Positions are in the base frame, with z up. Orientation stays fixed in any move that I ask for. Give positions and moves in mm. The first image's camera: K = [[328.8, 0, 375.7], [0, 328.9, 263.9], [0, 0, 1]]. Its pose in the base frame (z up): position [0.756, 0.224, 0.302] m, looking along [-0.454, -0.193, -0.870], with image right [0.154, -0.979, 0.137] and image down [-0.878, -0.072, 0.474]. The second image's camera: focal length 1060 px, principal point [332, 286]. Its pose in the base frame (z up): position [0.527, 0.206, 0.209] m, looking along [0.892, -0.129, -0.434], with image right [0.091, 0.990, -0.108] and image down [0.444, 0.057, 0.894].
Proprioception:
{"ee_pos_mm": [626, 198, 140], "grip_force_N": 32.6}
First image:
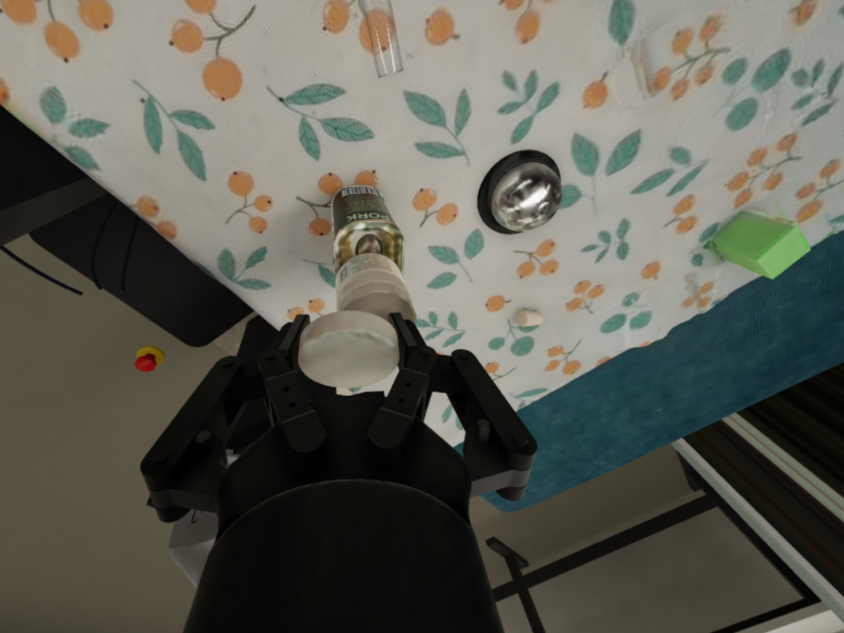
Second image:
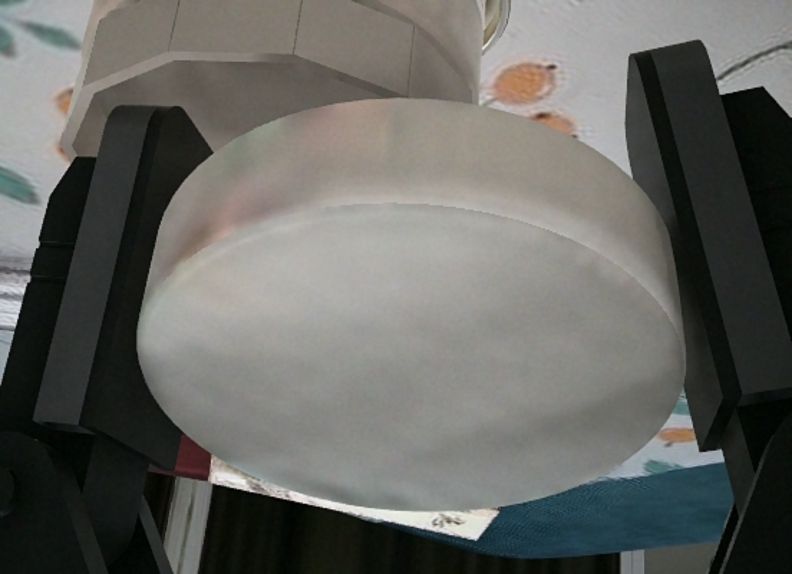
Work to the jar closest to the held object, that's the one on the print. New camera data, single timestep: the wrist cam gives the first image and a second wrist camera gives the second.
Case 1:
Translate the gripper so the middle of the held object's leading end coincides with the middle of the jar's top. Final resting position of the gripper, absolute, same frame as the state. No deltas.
[629, 180, 125]
